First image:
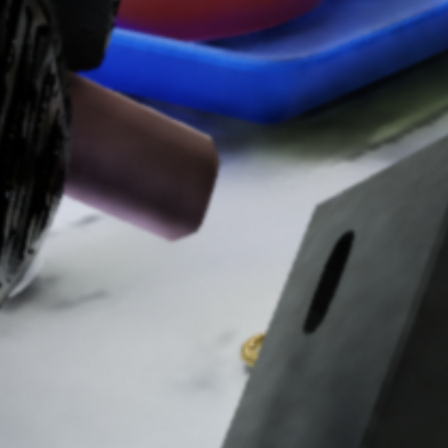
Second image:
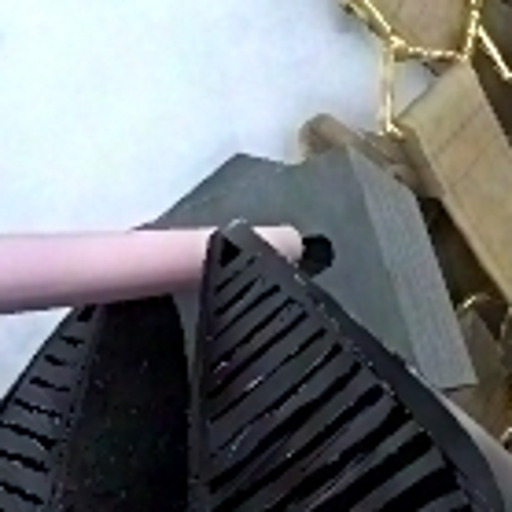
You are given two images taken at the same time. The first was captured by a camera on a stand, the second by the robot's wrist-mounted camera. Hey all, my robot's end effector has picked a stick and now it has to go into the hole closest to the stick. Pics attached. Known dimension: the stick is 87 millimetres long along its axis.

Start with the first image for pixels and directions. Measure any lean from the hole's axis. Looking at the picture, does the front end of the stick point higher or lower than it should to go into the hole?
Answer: higher
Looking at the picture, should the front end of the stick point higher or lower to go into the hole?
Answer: lower
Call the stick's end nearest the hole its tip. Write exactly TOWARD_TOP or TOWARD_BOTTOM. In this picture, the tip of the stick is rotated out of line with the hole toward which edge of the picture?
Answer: TOWARD_TOP
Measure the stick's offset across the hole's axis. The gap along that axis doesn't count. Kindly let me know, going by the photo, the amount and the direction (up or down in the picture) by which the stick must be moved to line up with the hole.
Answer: Down, 2 mm
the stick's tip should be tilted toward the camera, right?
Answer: yes
